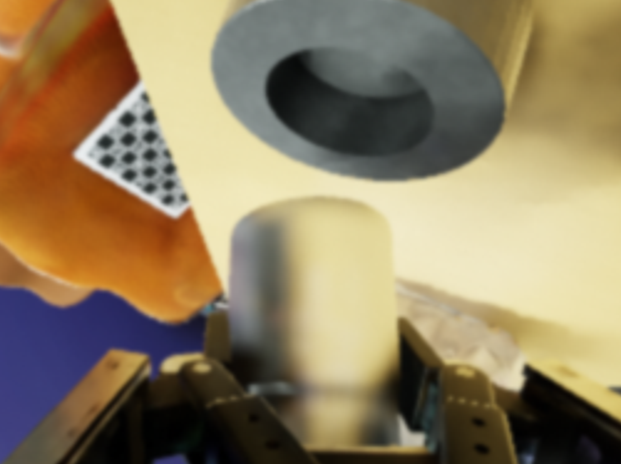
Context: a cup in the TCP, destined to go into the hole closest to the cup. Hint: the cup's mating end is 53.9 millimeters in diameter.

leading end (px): [308, 225]
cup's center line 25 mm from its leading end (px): [309, 296]
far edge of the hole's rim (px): [333, 151]
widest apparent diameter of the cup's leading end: 147 px
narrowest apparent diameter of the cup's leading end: 56 px
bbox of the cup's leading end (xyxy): [236, 192, 384, 249]
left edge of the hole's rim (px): [265, 87]
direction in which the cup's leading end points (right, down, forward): [0.01, -0.99, 0.16]
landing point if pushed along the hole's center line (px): [341, 123]
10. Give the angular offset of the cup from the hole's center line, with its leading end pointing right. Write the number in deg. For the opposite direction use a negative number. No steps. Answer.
-18
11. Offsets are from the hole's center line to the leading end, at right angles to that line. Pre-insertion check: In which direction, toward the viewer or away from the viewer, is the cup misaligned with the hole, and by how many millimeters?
Away from the viewer, 8.0 mm
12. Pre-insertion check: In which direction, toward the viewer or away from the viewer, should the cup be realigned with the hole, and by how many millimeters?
Toward the viewer, 8.0 mm
